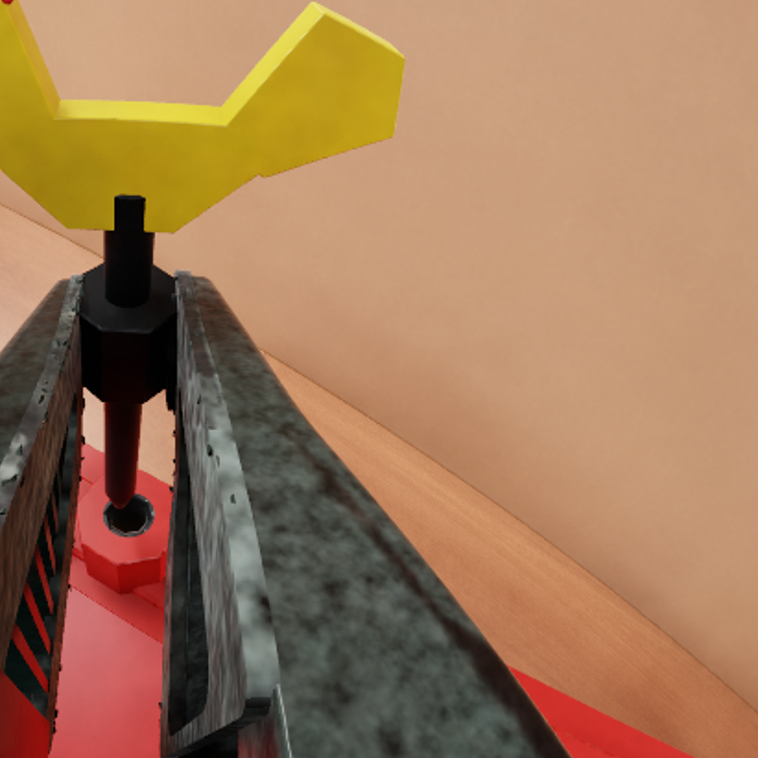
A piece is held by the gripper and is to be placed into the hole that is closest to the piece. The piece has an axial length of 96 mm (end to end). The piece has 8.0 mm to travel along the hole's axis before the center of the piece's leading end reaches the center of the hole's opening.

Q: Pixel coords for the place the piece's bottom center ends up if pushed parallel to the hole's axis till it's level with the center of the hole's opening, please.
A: [121, 522]
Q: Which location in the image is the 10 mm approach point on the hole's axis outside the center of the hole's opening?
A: [126, 490]
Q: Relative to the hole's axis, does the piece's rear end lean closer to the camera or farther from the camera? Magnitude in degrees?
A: 1 degree closer
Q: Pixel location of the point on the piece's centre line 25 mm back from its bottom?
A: [122, 428]
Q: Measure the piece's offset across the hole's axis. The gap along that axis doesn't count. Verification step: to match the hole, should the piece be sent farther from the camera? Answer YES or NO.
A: YES
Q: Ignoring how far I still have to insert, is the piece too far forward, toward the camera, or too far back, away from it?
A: It's too far forward.
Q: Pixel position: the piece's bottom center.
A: [119, 503]
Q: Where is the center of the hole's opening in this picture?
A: [128, 514]
